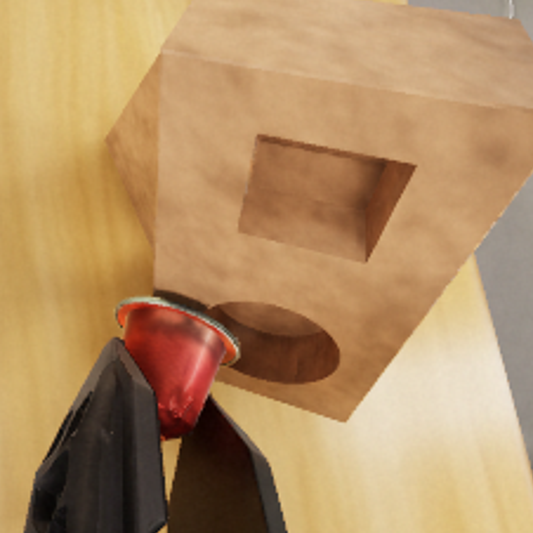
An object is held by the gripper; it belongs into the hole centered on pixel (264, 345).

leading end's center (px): [176, 330]
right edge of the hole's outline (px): [337, 367]
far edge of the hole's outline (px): [252, 377]
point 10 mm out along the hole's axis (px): [259, 378]
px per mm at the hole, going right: 3.8
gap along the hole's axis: 3.7 mm
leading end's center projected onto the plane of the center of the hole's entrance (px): [179, 319]
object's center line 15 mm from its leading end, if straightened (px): [160, 380]
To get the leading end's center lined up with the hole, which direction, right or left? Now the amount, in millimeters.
right, 24.5 mm
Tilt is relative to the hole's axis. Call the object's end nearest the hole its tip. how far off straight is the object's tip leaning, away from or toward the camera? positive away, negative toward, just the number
-7°
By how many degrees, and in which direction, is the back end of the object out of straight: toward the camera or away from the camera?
7°, away from the camera
